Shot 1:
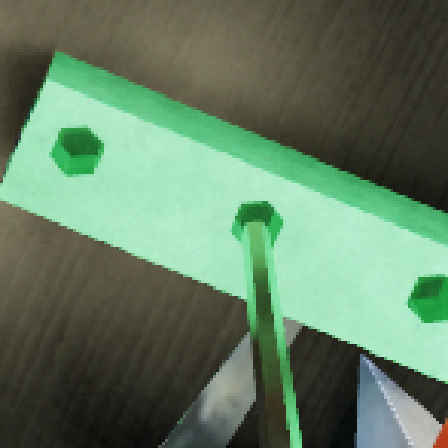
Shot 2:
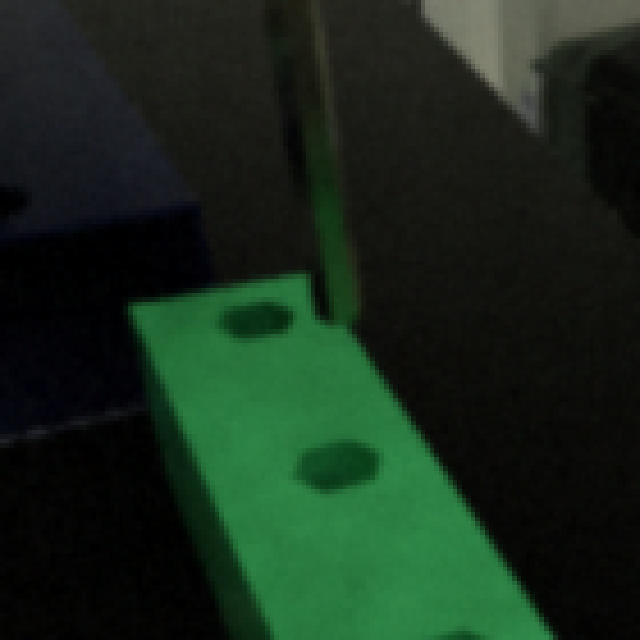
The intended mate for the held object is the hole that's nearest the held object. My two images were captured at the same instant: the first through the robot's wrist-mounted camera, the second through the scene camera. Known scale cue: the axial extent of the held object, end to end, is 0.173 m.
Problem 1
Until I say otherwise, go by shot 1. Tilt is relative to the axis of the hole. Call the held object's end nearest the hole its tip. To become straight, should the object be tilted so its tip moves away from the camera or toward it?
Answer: It should be tilted so its tip moves toward the camera.

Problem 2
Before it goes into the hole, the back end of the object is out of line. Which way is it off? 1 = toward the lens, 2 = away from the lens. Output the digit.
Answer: 1

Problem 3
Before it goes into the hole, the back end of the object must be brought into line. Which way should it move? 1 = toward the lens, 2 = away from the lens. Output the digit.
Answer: 2

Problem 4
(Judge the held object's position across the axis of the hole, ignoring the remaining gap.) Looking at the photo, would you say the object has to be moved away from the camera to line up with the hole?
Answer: Yes
